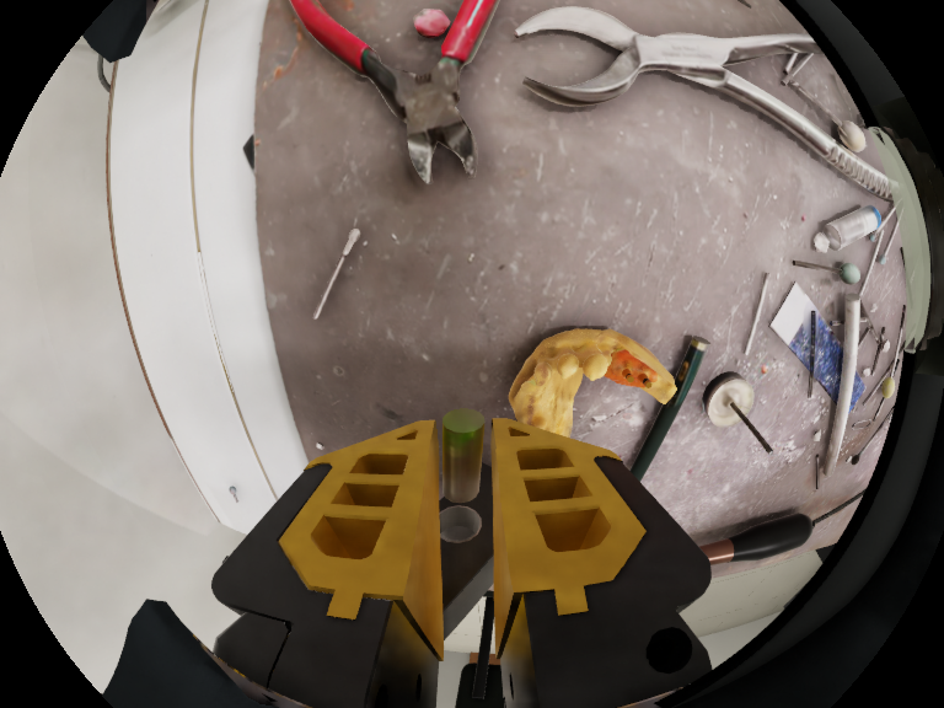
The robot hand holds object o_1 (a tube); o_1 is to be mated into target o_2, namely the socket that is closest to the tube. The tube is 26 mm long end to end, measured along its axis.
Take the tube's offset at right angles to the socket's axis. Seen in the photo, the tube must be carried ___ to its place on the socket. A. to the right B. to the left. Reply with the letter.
B
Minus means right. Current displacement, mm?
-0.7 mm
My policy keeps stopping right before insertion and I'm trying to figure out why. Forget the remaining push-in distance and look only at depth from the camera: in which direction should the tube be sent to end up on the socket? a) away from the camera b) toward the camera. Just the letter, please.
a
